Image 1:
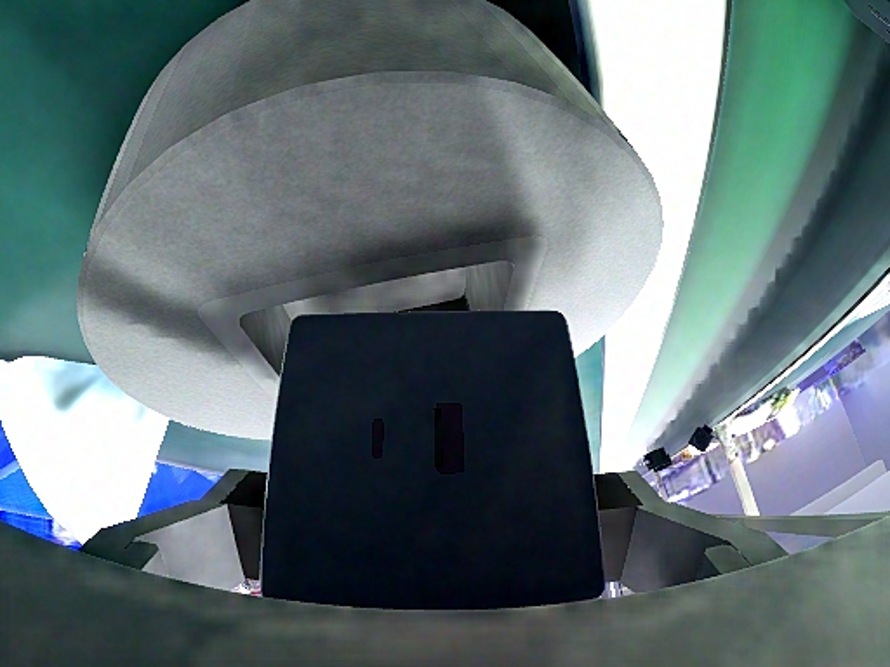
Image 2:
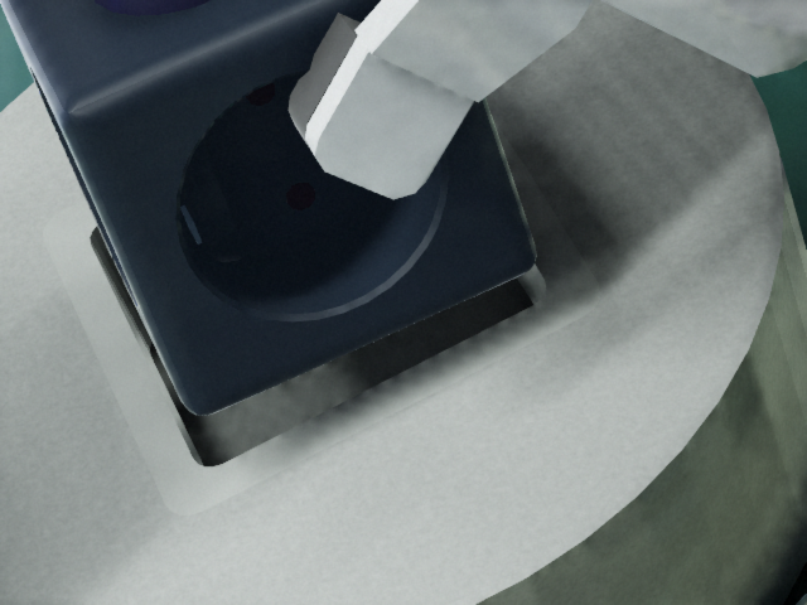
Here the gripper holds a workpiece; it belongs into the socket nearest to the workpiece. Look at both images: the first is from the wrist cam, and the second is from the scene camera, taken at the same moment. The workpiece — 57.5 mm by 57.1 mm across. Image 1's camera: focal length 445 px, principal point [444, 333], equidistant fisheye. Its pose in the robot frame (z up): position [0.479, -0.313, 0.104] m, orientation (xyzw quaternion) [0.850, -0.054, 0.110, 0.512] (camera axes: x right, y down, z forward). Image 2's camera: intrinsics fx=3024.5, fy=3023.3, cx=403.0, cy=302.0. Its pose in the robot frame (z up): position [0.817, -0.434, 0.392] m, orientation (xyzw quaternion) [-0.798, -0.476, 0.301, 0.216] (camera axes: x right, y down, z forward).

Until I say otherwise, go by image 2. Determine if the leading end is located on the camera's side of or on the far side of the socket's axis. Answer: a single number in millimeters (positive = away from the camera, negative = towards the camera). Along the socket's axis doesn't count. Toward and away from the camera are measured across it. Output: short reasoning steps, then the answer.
Image 2: leading end at [320, 265], socket at [311, 260]
Image 1: leading end at [429, 368], socket at [387, 350]
Let g be the gap along the axis, d the offset away from image 2's camera, and s the offset to the right in image 2
s ≈ 1.0 mm
In image 2 it looks -1.3 mm out along the axis: 0.71 g + 0.71 d = -1.3
In image 1 it looks 9.3 mm across the axis (right is positive): -1.0 d + 0.05 s = 9.3
Solving: g = 7.4 mm, d = -9.2 mm
So: -9.2
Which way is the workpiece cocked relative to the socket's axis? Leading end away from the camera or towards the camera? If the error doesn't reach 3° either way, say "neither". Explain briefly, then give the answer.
If it were straight, the workpiece would be seen about 45° from end-on
It's seen about 58° from end-on
Its tail end leans 58 - 45 = 13° away from the camera, so its leading end points towards the camera
So: Towards
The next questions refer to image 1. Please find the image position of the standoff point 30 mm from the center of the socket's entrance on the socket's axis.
[413, 462]
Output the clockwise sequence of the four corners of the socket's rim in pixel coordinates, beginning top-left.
[232, 315], [516, 256], [487, 371], [306, 410]
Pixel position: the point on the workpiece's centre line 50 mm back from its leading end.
[433, 573]
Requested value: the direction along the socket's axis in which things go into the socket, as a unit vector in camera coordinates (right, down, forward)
[-0.24, -0.86, 0.45]
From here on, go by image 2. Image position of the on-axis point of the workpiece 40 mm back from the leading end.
[237, 51]
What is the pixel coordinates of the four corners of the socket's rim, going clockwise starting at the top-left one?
[84, 230], [411, 65], [556, 293], [201, 474]
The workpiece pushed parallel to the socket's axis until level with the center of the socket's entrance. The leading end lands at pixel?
[334, 296]
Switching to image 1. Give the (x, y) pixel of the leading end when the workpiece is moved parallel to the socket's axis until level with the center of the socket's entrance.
[423, 342]
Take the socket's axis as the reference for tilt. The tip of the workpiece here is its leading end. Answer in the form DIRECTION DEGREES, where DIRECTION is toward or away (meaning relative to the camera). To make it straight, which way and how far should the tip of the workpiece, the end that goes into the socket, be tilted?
toward 4
